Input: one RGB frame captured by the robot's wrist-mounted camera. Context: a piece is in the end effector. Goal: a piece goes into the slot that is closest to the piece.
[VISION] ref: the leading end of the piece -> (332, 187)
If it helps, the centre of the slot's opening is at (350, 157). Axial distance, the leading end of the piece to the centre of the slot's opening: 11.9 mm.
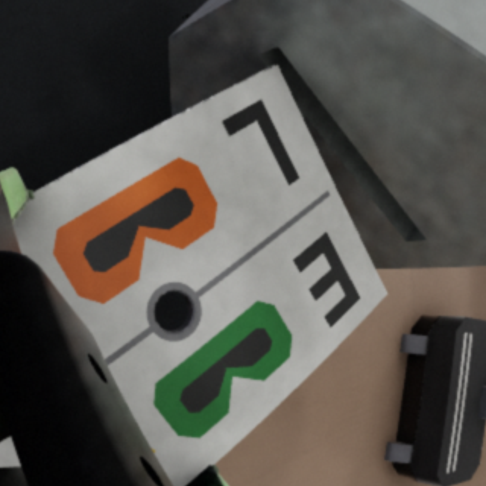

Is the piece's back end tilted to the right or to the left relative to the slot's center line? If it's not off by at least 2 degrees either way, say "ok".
Left
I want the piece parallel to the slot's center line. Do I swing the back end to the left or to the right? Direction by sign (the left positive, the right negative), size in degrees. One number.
-18
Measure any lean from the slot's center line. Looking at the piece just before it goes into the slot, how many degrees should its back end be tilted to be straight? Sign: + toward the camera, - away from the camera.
-7°
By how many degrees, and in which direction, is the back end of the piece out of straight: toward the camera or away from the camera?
7°, toward the camera
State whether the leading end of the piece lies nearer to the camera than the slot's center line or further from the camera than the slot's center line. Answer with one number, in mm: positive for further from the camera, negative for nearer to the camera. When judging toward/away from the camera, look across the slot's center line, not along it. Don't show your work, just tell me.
-0.5
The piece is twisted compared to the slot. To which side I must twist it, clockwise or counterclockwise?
Clockwise
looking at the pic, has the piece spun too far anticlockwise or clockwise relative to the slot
anticlockwise
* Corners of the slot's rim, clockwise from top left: (257, 55), (278, 46), (427, 240), (406, 241)
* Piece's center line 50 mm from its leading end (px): (189, 298)
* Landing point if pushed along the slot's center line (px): (350, 156)
